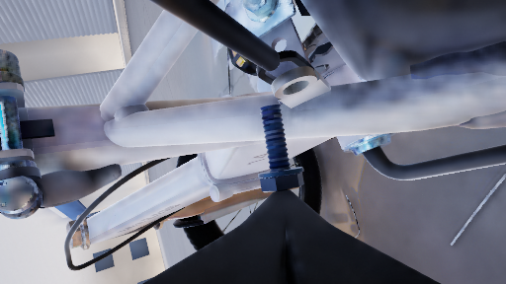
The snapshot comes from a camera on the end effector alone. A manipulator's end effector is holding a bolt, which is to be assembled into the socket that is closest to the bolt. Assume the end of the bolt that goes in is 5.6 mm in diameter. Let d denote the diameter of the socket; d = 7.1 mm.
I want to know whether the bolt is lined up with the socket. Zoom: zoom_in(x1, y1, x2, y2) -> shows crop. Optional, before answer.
zoom_in(210, 60, 400, 250)
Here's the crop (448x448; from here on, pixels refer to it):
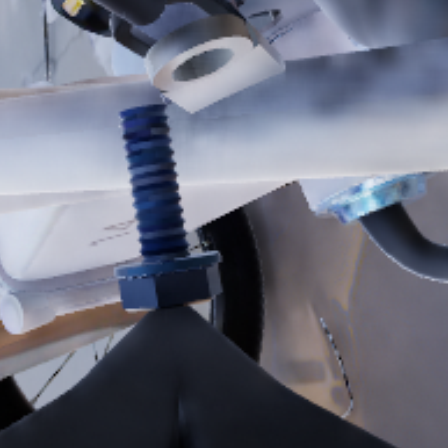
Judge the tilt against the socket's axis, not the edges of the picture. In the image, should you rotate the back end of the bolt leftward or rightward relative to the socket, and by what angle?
Rightward, 11°
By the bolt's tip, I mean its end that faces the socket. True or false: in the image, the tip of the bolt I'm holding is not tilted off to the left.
True
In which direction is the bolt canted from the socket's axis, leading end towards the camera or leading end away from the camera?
Towards
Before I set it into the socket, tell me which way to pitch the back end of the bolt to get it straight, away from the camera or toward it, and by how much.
Toward the camera by 10°
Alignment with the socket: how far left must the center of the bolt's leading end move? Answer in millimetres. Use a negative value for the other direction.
-8
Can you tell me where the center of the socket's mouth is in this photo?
(202, 65)
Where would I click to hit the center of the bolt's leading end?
(142, 110)
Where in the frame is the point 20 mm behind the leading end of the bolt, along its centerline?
(170, 286)
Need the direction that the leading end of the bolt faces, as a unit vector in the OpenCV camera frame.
[-0.15, -0.99, 0.06]
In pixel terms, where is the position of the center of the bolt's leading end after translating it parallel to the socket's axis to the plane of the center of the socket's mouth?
(135, 89)
